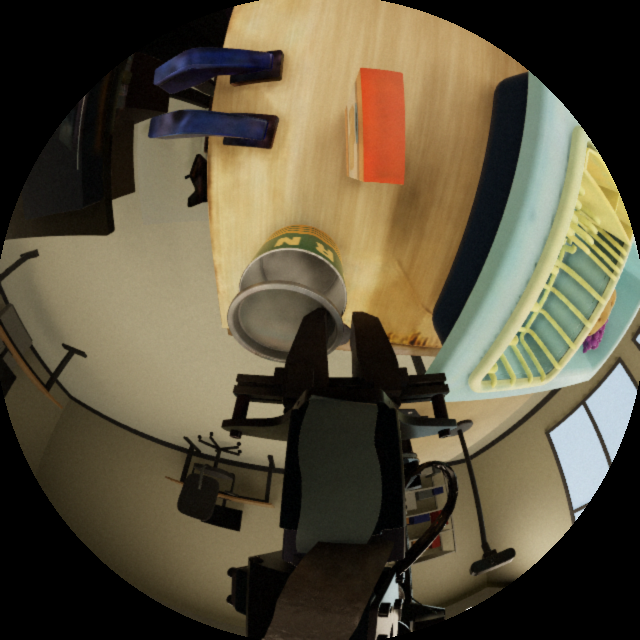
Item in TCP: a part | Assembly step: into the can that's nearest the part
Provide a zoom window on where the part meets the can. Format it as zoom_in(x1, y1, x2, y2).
zoom_in(200, 220, 390, 410)
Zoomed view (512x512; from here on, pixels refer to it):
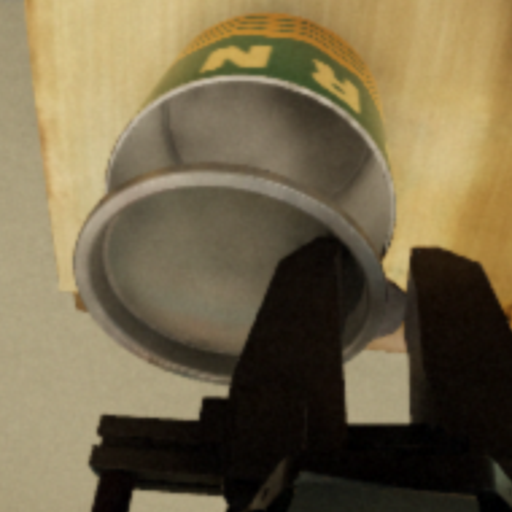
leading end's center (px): (231, 270)
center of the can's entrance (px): (246, 216)
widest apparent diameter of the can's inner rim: 281 px
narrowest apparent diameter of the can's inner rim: 235 px
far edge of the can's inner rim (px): (223, 317)
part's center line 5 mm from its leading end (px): (227, 287)
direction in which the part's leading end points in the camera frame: [0.03, -0.72, 0.69]
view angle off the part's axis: 47°
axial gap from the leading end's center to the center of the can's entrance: 6.4 mm
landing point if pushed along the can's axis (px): (235, 252)

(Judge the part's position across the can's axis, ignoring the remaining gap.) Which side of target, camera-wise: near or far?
Far.

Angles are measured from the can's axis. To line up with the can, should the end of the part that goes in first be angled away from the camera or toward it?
away
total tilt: 8°
